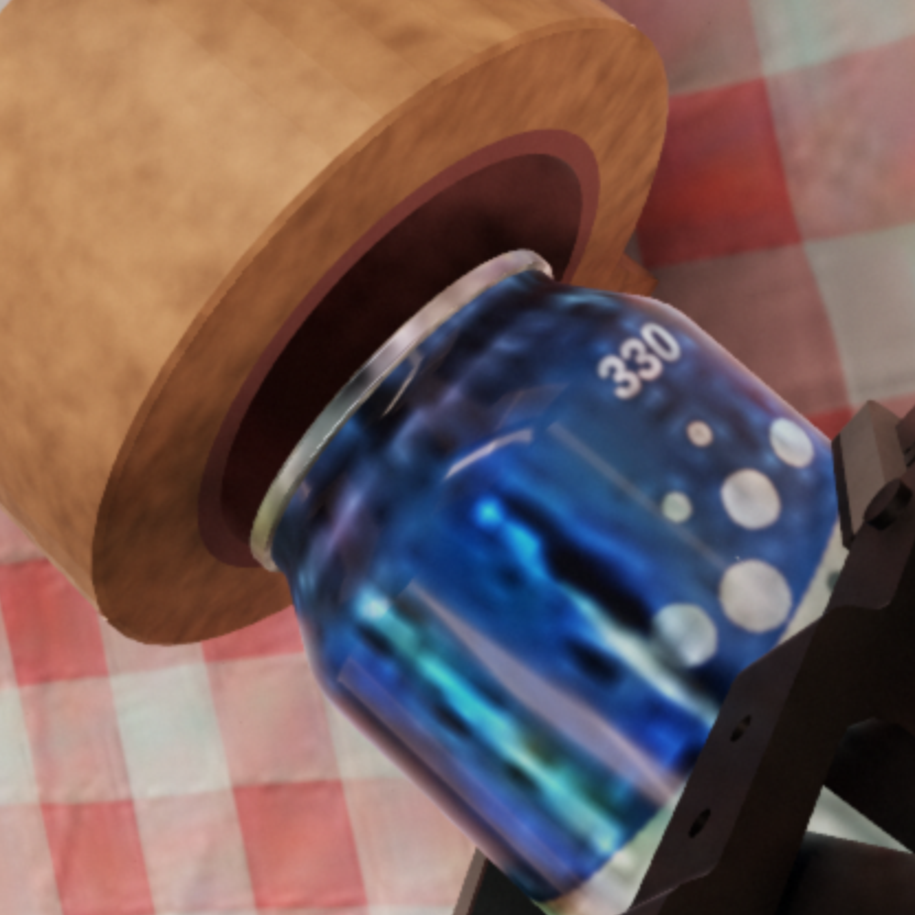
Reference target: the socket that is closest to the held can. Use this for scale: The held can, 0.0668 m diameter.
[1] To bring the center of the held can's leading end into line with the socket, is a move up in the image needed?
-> yes
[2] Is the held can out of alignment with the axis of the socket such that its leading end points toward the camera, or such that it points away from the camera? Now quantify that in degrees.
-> 7 deg toward
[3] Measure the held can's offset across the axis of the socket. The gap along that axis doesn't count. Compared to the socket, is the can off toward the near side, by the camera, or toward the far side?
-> Toward the near side, 9.5 mm.
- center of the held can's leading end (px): (399, 407)
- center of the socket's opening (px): (413, 361)
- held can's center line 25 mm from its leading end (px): (539, 535)
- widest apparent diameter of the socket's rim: 500 px
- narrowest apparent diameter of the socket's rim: 186 px
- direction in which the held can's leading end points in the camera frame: [-0.73, -0.66, 0.15]
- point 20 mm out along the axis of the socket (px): (516, 453)
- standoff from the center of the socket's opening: 6.6 mm
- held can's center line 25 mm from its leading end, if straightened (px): (536, 532)
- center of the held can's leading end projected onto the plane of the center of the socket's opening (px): (364, 376)
